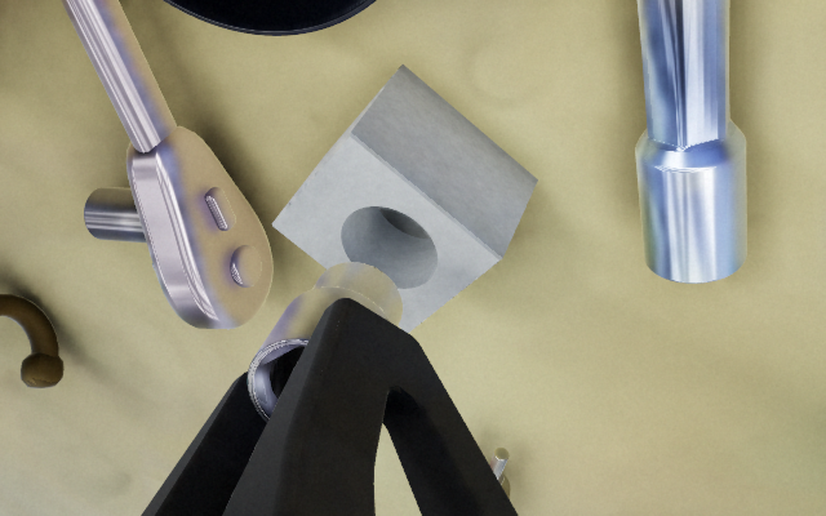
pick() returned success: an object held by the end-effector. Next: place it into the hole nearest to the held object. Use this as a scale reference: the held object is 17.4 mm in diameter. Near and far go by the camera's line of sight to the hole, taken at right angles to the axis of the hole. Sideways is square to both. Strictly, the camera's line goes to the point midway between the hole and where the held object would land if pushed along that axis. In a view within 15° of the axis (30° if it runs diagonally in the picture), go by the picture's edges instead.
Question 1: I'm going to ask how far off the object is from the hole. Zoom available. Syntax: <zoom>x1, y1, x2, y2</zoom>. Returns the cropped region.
<zoom>260, 100, 520, 360</zoom>
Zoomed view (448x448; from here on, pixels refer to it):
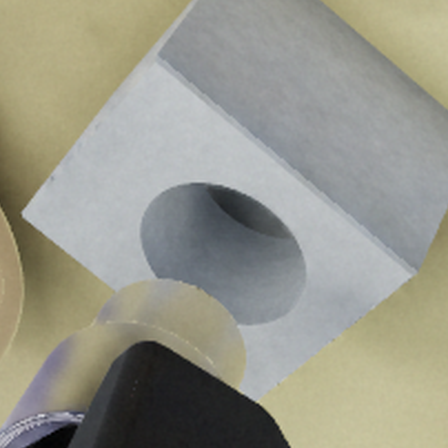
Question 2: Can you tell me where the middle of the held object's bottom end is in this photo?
(170, 347)
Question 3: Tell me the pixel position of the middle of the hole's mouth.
(222, 256)
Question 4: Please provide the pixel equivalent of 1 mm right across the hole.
9.9
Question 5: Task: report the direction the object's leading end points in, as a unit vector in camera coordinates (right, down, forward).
[0.22, -0.46, 0.86]
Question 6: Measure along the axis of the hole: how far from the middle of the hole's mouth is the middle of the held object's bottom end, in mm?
19.1 mm
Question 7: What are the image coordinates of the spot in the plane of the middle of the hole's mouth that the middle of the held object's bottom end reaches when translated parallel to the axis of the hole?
(245, 221)
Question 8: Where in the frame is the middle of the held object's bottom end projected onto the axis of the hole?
(146, 382)
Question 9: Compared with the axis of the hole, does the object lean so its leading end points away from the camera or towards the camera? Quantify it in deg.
Away, 15 degrees
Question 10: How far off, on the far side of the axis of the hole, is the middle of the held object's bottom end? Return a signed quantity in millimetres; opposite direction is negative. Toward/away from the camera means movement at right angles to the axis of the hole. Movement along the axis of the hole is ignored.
-5.8
